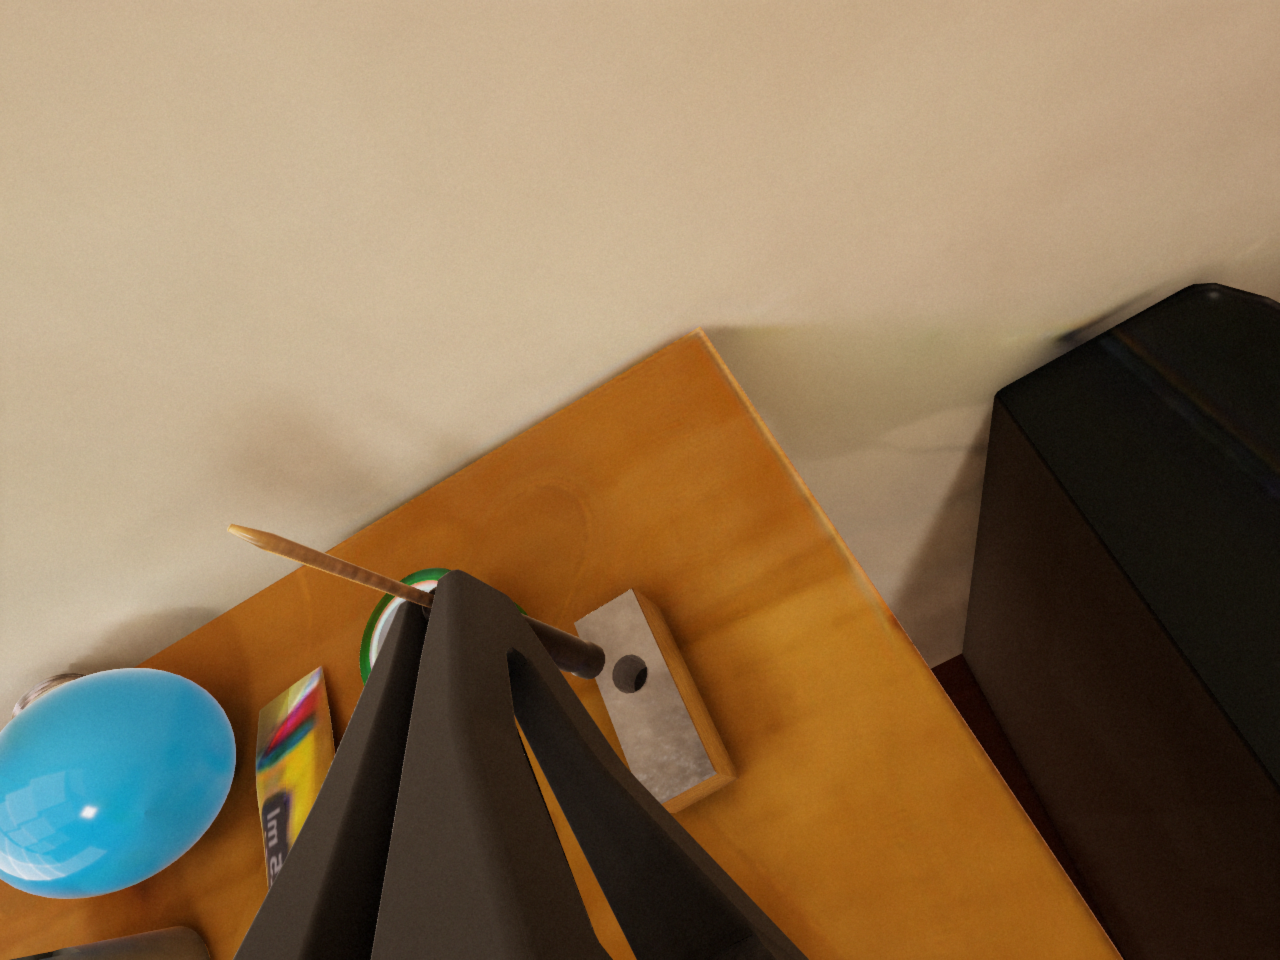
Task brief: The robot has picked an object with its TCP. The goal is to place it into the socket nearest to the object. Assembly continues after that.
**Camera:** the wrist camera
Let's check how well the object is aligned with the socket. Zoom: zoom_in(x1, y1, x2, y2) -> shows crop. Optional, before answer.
zoom_in(510, 600, 680, 770)
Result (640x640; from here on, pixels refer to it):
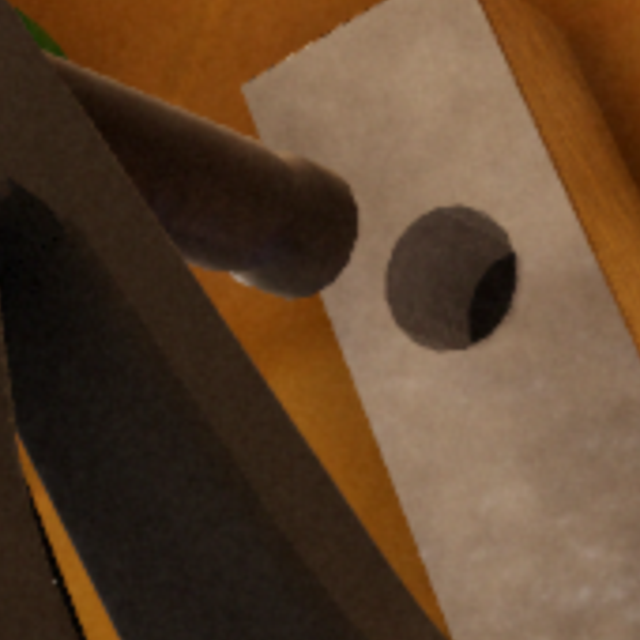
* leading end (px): (307, 233)
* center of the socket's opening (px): (450, 277)
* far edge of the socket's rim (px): (391, 250)
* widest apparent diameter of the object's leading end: 139 px
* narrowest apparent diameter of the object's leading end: 109 px
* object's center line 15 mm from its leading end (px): (152, 174)
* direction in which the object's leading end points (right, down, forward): [0.47, 0.41, 0.78]
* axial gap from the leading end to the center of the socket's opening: 19 mm
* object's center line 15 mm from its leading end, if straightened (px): (179, 174)
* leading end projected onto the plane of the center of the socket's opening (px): (441, 294)
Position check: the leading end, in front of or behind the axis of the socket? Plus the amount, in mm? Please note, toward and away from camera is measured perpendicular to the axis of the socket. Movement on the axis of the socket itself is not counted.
0 mm
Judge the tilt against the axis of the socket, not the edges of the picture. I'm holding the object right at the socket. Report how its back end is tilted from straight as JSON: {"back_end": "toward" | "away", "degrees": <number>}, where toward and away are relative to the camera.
{"back_end": "away", "degrees": 6}
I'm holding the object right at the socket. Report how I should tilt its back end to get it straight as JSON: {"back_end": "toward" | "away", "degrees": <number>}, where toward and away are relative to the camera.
{"back_end": "toward", "degrees": 6}
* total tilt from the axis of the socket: 6°
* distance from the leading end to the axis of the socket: 1 mm
